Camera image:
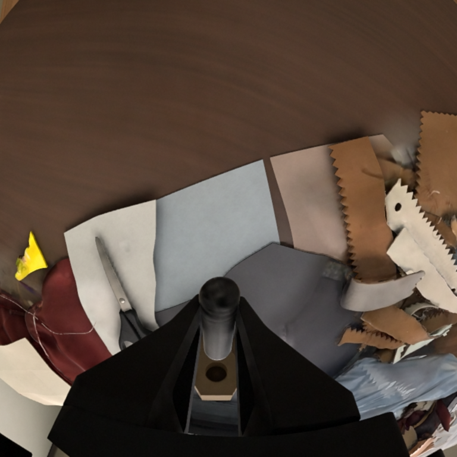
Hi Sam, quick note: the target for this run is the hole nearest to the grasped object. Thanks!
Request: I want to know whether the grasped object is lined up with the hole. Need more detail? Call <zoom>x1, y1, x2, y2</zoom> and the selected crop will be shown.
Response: <zoom>160, 300, 280, 420</zoom>
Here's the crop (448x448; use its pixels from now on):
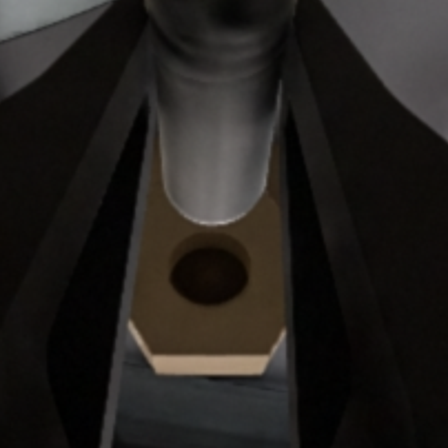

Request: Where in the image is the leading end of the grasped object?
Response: x=212, y=188

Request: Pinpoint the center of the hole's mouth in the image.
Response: x=209, y=267

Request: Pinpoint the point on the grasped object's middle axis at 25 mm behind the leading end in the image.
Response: x=214, y=115

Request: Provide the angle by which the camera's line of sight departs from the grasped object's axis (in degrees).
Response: 25

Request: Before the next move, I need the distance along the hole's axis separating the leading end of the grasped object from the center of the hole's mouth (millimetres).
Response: 64.4

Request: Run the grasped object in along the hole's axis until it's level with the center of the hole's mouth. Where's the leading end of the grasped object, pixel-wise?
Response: x=207, y=286

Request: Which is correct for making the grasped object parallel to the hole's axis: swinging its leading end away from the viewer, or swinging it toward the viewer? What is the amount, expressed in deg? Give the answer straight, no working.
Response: 4 degrees away

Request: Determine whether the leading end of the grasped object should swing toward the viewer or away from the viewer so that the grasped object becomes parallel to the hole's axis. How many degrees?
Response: 4 degrees away

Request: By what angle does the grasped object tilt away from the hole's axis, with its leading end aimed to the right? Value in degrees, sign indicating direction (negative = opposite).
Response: 1

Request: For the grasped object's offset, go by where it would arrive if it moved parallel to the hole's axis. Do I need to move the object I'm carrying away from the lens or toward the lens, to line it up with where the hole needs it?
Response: I need to move it away from the lens.

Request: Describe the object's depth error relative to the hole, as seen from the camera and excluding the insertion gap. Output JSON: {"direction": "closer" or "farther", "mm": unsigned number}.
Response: {"direction": "closer", "mm": 4.7}
